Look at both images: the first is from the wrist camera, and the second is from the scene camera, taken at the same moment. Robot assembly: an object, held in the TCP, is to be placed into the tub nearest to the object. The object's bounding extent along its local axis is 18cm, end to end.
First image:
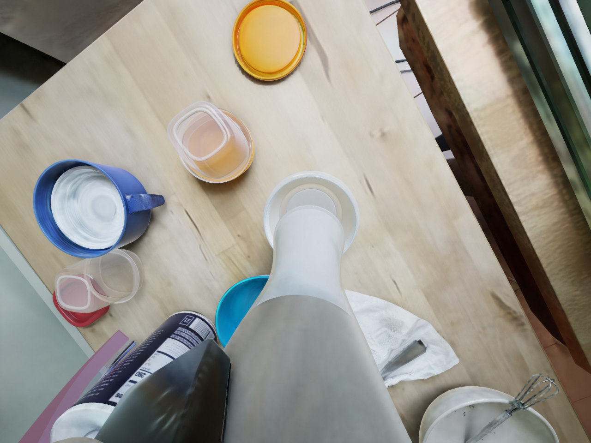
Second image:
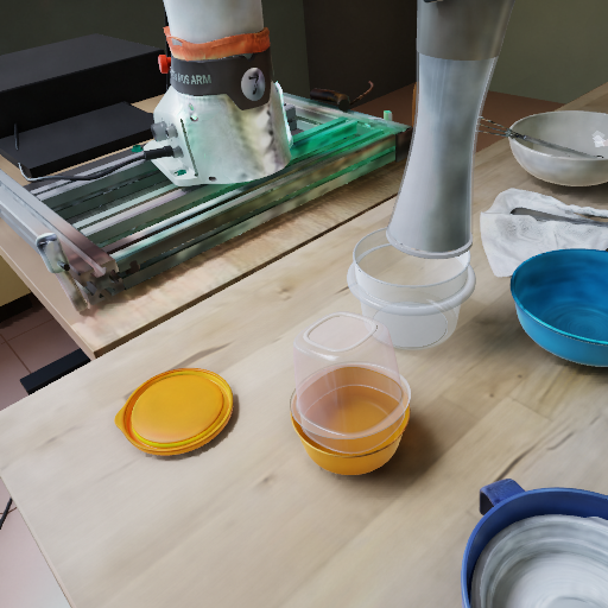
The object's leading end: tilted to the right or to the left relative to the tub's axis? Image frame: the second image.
left

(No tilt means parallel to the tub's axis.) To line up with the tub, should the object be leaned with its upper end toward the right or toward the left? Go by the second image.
Its upper end should be leaned toward the left.

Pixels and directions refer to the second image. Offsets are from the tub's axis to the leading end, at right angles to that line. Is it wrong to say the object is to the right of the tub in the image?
No

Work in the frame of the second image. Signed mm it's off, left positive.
-12.5 mm

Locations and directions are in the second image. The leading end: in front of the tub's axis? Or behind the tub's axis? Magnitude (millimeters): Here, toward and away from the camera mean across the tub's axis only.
behind, 4.0 mm

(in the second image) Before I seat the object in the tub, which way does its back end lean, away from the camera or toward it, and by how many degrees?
Away from the camera, by 2 degrees.
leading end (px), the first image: (308, 239)
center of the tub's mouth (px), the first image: (310, 223)
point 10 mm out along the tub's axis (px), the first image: (309, 225)
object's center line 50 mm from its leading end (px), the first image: (306, 264)
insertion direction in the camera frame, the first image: [0.08, -0.16, 0.98]
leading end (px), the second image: (428, 237)
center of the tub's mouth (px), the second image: (410, 253)
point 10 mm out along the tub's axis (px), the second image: (411, 241)
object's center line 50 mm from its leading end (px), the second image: (438, 172)
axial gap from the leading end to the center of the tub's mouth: 11.1 mm
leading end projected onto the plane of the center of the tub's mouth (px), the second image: (428, 250)
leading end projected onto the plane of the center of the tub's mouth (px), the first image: (309, 237)
